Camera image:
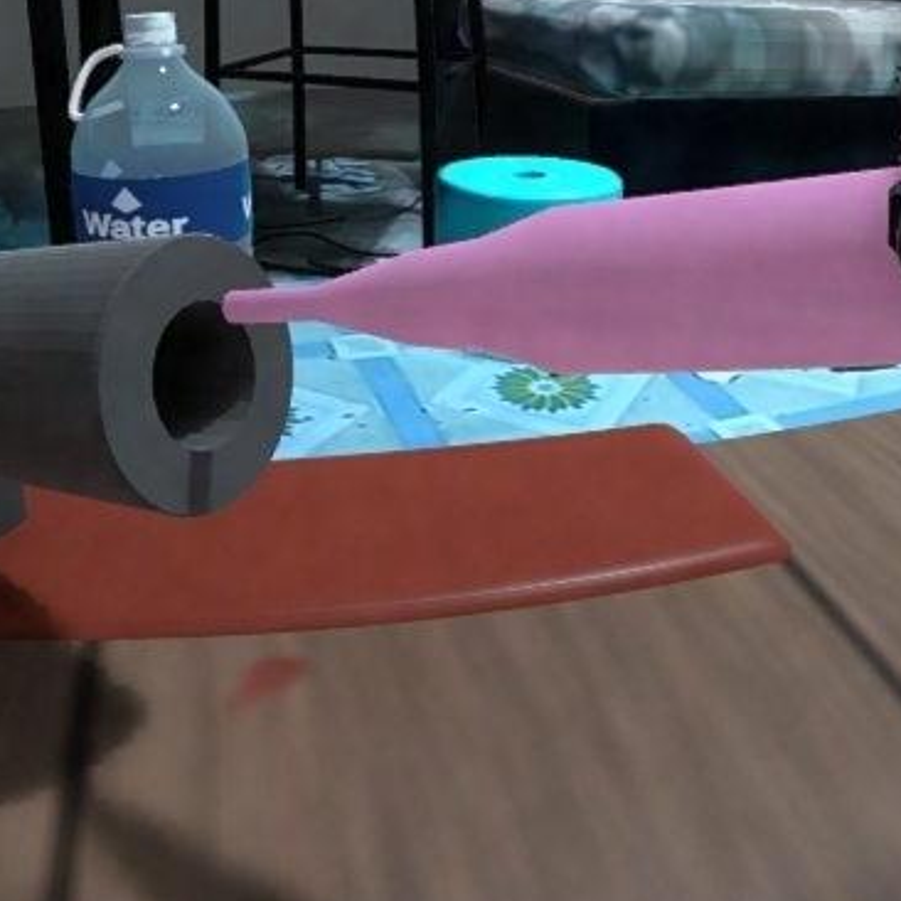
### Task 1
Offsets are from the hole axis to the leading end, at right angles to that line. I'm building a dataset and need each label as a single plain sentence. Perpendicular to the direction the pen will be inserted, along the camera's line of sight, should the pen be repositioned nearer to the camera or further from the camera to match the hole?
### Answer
It should be repositioned nearer to the camera.

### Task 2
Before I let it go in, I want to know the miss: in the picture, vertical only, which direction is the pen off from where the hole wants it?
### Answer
Up

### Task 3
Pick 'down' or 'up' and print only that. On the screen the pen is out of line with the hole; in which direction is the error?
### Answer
up

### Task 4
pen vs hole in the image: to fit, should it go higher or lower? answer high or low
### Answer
low
